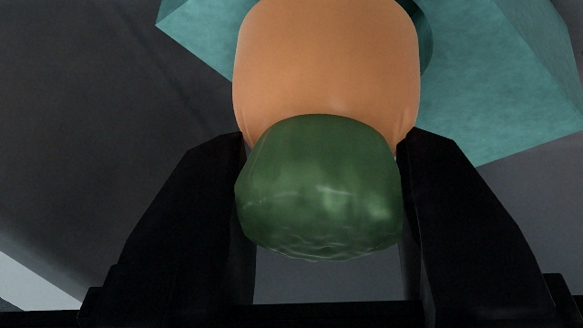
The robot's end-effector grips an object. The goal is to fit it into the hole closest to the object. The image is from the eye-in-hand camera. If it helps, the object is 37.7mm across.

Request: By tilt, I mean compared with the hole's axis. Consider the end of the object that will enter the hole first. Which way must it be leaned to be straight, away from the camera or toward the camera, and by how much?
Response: Away from the camera, 4°

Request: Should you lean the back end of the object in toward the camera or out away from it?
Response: toward

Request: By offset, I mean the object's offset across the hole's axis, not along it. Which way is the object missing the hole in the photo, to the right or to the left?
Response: It's missing it to the left.

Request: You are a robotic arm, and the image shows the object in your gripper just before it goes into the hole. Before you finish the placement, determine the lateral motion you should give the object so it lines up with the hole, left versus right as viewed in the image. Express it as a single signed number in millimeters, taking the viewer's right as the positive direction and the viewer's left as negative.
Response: +2.8 mm

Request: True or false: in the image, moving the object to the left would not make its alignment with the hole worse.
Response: False

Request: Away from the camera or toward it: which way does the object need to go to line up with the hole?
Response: away

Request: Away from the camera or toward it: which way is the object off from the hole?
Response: toward

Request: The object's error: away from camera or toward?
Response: Toward the camera.
